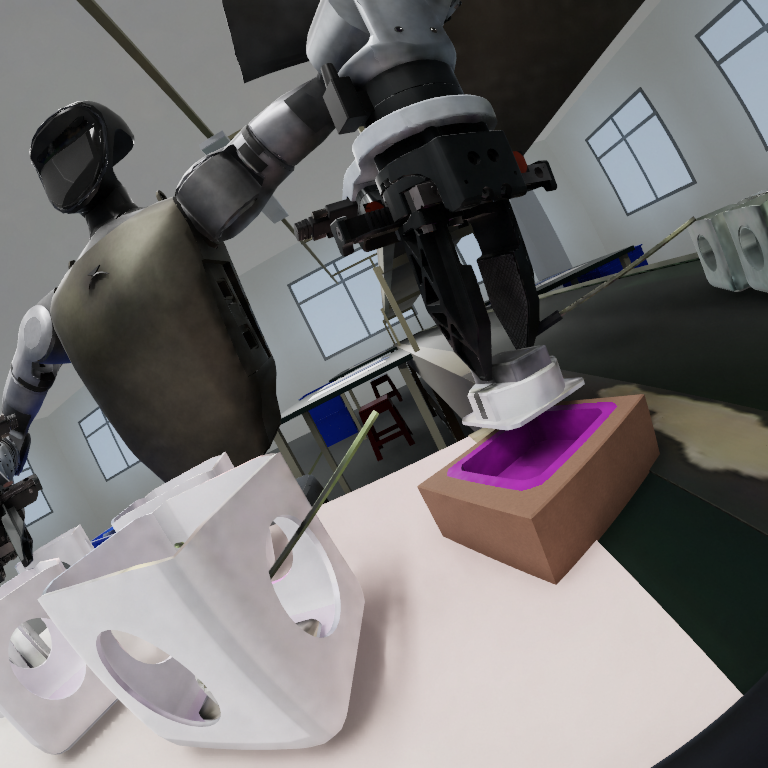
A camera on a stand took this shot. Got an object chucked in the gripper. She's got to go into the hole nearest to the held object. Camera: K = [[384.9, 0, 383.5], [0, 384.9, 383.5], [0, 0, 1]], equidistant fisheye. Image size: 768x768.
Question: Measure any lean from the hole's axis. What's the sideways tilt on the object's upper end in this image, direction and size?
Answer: Right, 3°
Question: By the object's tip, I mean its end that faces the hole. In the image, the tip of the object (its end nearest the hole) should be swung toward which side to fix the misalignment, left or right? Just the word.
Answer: right
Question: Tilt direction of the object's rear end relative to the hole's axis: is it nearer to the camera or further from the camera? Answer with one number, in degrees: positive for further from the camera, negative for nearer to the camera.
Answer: 1
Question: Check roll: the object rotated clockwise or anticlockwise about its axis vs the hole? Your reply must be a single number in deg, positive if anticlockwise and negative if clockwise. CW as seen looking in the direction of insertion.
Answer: -6
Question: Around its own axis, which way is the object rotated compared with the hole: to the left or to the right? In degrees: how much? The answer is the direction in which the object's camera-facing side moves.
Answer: Left, 6 deg
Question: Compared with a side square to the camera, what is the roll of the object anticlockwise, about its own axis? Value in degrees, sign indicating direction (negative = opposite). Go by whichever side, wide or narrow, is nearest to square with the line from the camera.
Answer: 35
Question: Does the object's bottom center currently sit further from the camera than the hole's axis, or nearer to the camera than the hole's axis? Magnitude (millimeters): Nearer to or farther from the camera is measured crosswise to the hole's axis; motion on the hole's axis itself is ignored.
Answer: Further, 28.5 mm
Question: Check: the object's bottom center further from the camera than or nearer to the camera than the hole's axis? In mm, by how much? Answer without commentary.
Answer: Further, 28.5 mm
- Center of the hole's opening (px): (530, 440)
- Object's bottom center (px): (523, 406)
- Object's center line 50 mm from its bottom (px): (486, 309)
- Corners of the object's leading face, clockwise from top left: (459, 426), (529, 385), (591, 383), (515, 434)
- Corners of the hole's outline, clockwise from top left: (454, 469), (529, 412), (607, 407), (532, 482)
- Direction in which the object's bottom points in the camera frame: [0.40, 0.91, 0.10]
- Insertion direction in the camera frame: [0.45, 0.89, 0.10]
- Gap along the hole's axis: 6.3 mm
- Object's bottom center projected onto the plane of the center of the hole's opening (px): (528, 417)
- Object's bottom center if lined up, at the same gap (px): (525, 427)
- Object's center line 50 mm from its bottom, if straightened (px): (481, 311)
